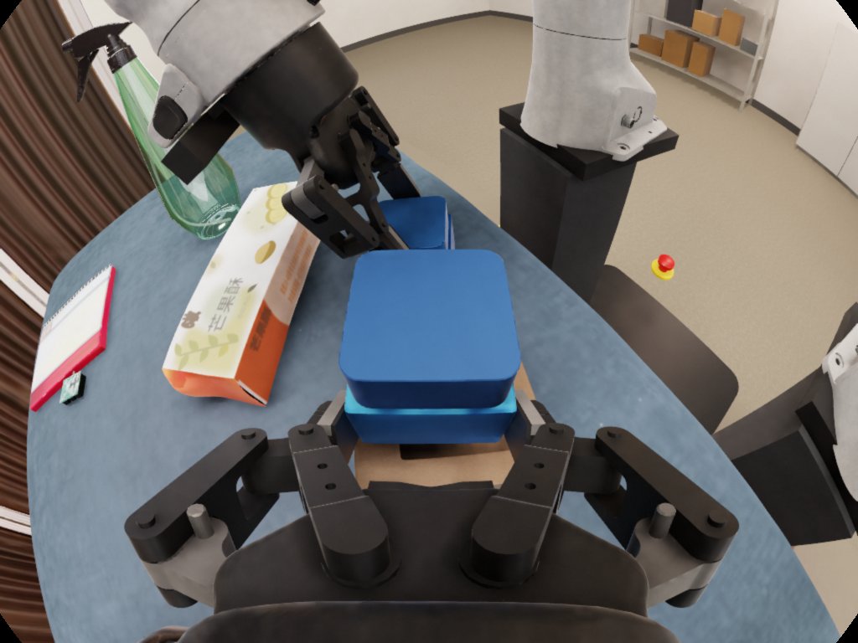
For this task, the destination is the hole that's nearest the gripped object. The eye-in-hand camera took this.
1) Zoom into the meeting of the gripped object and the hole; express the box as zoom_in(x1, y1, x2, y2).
zoom_in(260, 250, 570, 560)
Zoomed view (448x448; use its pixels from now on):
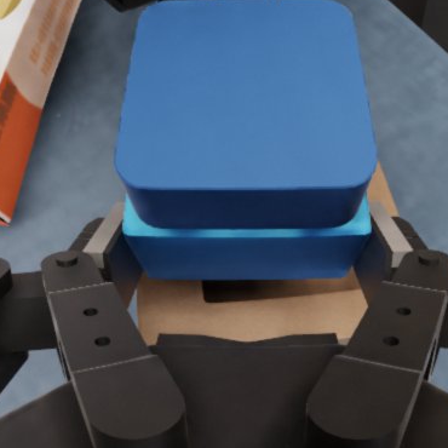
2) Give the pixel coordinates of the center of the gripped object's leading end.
(247, 190)
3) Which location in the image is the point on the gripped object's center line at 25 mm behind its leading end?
(246, 152)
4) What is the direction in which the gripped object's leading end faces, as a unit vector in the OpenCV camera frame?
[0.01, 0.59, 0.81]
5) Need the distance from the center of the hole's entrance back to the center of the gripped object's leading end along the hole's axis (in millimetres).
12.1 mm
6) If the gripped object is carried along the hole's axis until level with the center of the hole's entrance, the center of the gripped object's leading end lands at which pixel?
(242, 209)
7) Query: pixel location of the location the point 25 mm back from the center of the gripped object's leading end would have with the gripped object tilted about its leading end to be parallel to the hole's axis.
(259, 142)
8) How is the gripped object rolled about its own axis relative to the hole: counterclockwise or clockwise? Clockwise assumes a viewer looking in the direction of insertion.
clockwise
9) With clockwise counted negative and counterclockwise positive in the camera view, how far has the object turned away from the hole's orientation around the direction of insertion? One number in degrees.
-8°
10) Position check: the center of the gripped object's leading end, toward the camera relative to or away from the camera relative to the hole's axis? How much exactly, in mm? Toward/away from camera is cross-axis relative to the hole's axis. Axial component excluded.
toward, 4.5 mm
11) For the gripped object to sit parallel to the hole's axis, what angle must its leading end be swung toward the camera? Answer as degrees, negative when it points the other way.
11
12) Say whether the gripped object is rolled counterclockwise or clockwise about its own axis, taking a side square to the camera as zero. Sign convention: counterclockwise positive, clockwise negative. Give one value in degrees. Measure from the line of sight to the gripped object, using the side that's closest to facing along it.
-1
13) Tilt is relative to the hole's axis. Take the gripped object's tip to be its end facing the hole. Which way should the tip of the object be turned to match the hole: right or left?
Left
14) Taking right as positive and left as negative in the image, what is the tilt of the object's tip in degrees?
6°
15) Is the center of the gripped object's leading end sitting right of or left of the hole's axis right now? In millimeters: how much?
left, 15.3 mm
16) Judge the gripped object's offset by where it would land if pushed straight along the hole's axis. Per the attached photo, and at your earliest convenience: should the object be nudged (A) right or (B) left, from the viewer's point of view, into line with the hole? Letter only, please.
A
